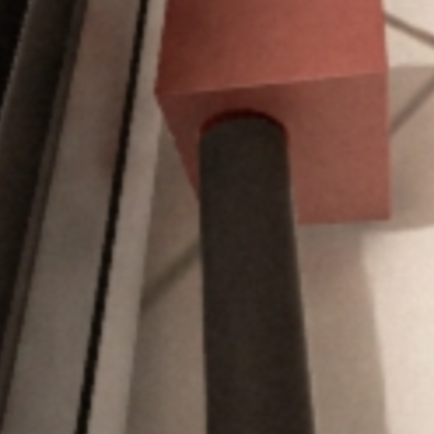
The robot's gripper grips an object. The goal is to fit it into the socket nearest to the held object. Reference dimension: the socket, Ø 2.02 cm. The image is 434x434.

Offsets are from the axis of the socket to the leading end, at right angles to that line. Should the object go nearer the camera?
No
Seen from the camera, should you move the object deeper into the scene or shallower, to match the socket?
Deeper
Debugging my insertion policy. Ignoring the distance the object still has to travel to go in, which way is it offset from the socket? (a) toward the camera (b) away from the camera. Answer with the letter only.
a
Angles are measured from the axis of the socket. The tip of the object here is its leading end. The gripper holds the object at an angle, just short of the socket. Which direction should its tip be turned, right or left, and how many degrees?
Right, 5 degrees
